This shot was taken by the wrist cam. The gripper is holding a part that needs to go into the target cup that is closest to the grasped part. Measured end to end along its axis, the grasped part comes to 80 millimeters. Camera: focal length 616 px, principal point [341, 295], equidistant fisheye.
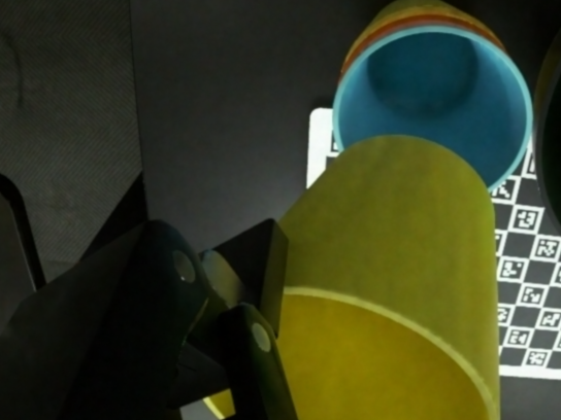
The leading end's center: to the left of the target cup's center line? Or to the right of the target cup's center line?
Left
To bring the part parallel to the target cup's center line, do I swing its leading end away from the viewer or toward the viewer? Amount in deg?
Away, 4°
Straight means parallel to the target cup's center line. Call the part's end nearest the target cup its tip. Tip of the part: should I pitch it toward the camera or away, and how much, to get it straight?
Away, 4°
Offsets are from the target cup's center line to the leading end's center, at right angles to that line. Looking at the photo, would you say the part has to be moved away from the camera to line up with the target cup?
No
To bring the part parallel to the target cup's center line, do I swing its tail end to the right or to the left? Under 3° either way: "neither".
Right
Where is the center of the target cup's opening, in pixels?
[433, 123]
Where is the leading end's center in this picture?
[406, 209]
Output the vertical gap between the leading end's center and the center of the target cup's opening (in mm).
47.6 mm
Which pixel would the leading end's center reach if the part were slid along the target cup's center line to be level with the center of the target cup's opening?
[403, 149]
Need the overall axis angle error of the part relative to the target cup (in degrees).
15°
